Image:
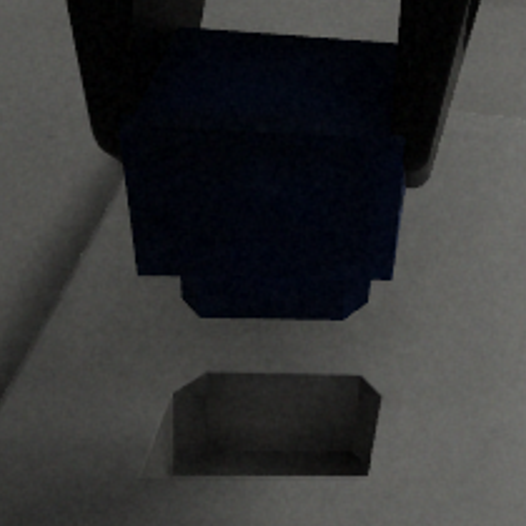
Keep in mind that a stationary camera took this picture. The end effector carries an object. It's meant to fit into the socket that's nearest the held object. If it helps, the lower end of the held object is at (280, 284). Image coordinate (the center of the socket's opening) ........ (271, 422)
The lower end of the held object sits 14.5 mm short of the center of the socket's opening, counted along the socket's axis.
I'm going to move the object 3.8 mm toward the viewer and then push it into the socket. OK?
Not yet. Swing the object's tail end 6.4° away from the viewer, pivoting on its bottom. Then make that move, and guide it straight in.
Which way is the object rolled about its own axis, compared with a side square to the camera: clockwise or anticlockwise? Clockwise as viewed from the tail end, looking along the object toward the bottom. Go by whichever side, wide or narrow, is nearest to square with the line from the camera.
Clockwise
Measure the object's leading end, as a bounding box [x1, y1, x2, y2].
[184, 248, 373, 321]
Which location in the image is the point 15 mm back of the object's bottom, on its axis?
(280, 173)
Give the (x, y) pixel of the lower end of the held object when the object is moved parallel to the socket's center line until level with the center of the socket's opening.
(276, 389)
